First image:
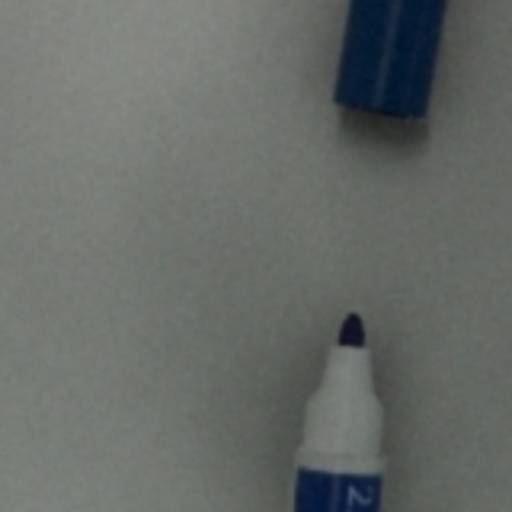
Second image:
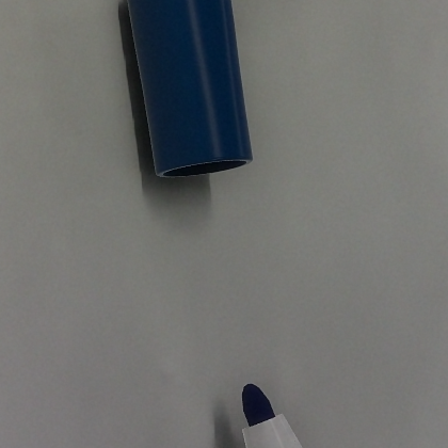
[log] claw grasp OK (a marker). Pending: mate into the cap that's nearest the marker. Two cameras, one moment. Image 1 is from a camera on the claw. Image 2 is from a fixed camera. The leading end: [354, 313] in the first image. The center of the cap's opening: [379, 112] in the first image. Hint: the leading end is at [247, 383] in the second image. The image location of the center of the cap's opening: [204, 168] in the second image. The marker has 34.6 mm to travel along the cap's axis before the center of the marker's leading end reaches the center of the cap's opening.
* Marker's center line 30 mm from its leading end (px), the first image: [338, 486]
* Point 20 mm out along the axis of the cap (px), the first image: [358, 227]
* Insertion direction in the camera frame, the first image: [0.17, -0.93, -0.32]
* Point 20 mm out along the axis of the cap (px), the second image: [223, 291]
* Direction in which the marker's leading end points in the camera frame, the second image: [-0.35, -0.88, 0.32]
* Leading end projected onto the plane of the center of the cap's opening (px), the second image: [214, 167]
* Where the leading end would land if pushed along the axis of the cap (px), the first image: [389, 113]

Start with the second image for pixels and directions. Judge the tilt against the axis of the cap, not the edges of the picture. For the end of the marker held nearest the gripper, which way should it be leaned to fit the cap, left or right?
left

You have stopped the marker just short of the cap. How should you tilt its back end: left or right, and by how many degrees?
Left, 13°

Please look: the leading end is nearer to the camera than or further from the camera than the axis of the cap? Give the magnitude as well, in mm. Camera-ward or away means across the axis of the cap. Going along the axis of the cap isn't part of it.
Further, 1 mm

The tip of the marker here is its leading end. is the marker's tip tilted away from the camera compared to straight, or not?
yes
